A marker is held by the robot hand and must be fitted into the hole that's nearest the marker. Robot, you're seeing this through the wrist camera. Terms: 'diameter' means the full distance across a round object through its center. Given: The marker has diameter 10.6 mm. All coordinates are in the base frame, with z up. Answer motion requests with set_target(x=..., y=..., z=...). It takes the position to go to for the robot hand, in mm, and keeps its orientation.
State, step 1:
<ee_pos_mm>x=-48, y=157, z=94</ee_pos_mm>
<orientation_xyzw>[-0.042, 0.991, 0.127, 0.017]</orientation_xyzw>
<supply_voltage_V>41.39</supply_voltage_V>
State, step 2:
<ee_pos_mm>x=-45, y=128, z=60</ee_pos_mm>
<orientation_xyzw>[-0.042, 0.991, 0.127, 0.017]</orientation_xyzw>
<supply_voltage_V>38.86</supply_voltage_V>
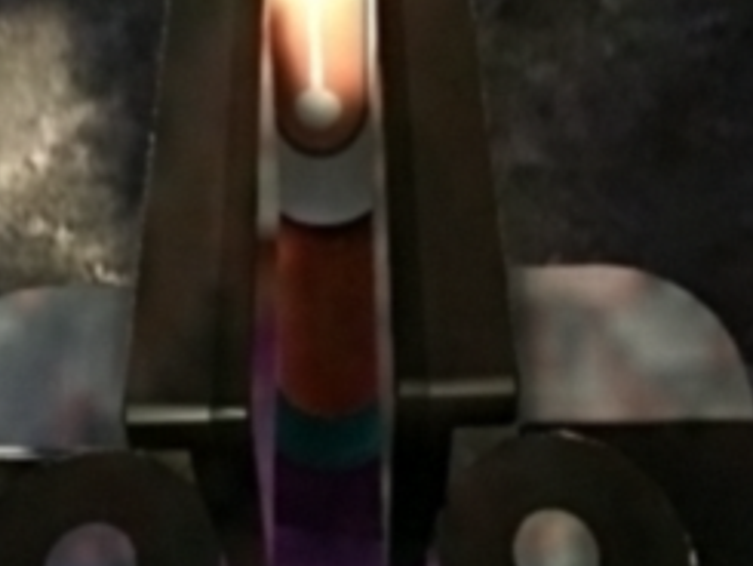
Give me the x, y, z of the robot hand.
x=-45, y=128, z=60
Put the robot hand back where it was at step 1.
set_target(x=-48, y=157, z=94)
